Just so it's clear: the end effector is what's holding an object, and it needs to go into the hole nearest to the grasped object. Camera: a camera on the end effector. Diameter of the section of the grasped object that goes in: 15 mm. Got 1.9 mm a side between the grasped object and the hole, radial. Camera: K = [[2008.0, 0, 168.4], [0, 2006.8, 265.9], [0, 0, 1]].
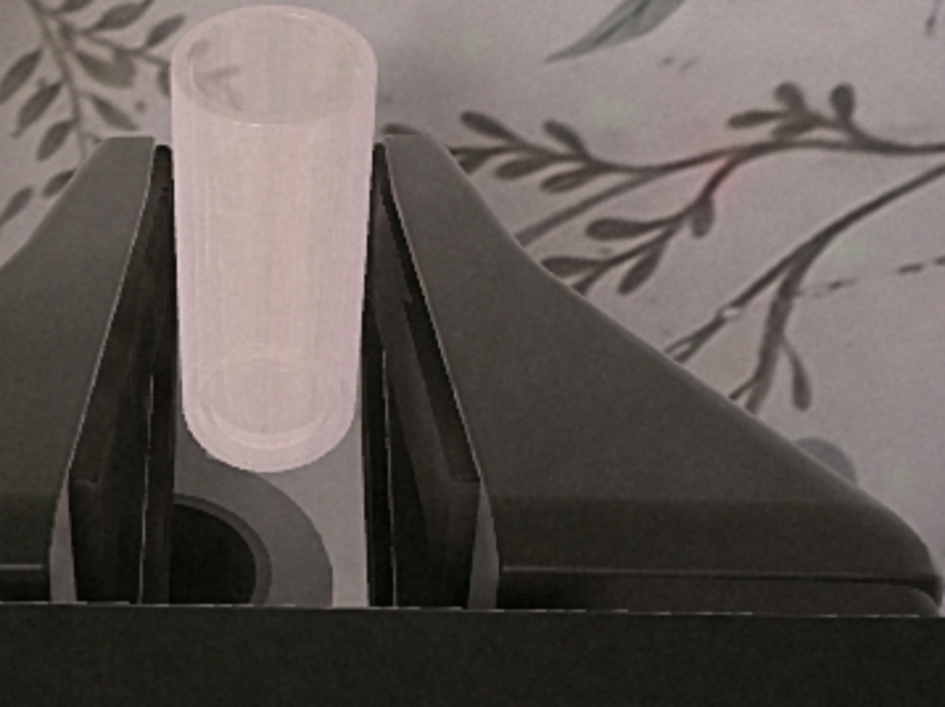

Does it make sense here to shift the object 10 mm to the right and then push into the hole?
No. That move goes the wrong way. Tilt the object's rear end 3 degrees further from the camera, pivoting on its leading end. Move the object 10 mm to the left. Then push it straight in.
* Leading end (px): [267, 409]
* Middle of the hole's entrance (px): [154, 574]
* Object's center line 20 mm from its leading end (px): [270, 232]
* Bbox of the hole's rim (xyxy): [54, 502, 256, 653]
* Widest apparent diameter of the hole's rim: 202 px
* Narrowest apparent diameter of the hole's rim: 150 px
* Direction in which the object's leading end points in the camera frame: [0.02, 0.75, 0.67]
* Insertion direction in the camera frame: [0.02, 0.78, 0.62]
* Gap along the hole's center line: 21 mm
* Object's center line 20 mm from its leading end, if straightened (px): [270, 223]
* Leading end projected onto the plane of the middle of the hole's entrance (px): [265, 577]
